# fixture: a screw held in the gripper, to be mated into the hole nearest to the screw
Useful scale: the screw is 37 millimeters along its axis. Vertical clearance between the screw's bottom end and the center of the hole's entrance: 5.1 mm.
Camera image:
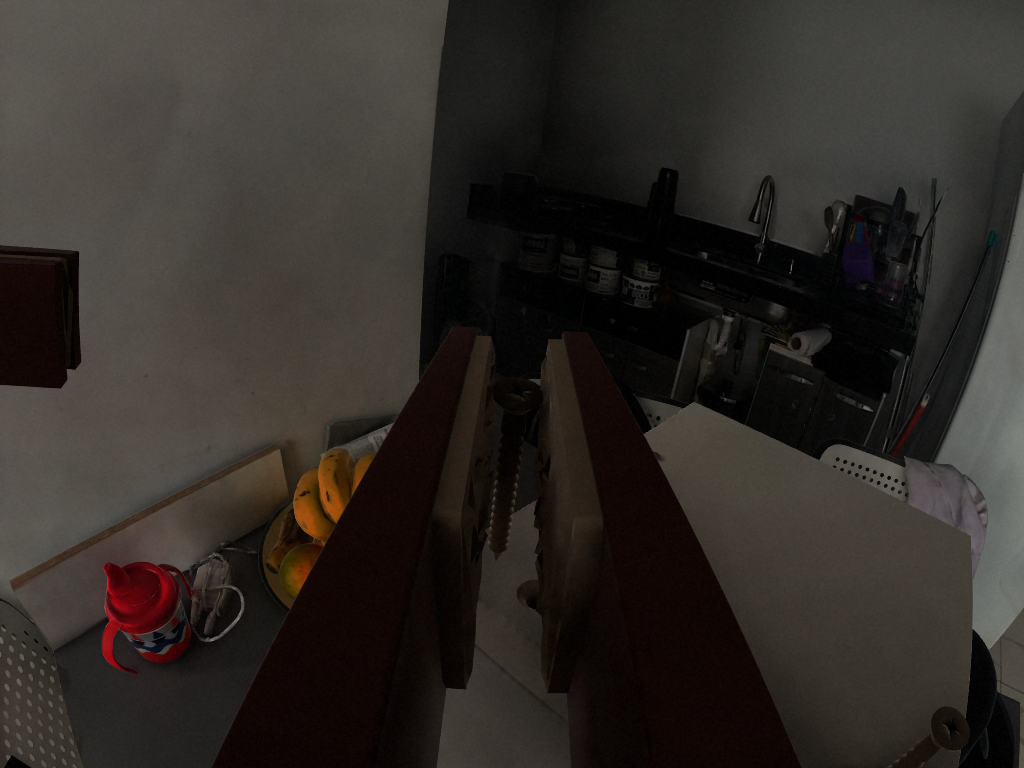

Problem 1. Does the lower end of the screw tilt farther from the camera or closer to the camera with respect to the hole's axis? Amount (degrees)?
7° farther
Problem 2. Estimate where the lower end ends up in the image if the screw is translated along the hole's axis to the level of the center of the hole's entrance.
(493, 579)
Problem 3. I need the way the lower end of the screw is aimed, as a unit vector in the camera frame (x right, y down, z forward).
[-0.10, 0.84, 0.53]
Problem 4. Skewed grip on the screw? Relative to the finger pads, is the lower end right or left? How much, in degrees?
4° left
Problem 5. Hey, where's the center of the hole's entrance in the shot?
(537, 594)
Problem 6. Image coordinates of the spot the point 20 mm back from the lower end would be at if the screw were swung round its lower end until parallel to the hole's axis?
(507, 472)
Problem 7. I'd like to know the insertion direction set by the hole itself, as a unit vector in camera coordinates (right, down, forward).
[-0.11, 0.90, 0.43]
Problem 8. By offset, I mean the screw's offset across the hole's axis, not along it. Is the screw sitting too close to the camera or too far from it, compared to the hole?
Too far
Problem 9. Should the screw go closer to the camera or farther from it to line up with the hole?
Closer
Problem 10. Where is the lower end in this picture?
(495, 561)
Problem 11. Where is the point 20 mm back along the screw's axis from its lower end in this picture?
(506, 481)
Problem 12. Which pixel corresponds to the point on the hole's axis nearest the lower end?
(541, 576)
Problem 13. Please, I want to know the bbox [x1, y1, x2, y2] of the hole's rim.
[520, 582, 555, 608]
